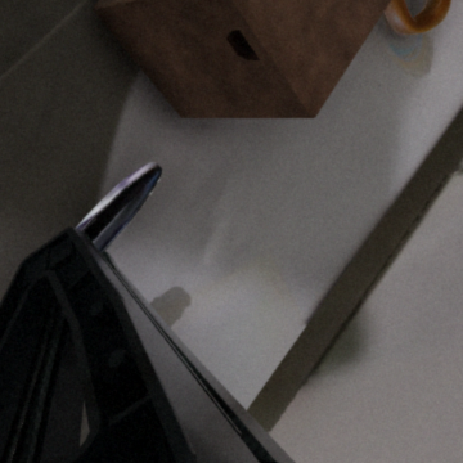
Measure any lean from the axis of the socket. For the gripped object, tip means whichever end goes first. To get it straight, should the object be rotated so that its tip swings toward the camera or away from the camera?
Away from the camera
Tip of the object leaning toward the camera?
Yes
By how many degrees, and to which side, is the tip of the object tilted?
7° to the right
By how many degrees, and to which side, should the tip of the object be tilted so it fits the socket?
7° to the left
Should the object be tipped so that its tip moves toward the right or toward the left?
Its tip should move toward the left.
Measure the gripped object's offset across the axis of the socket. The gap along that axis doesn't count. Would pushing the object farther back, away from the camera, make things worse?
No
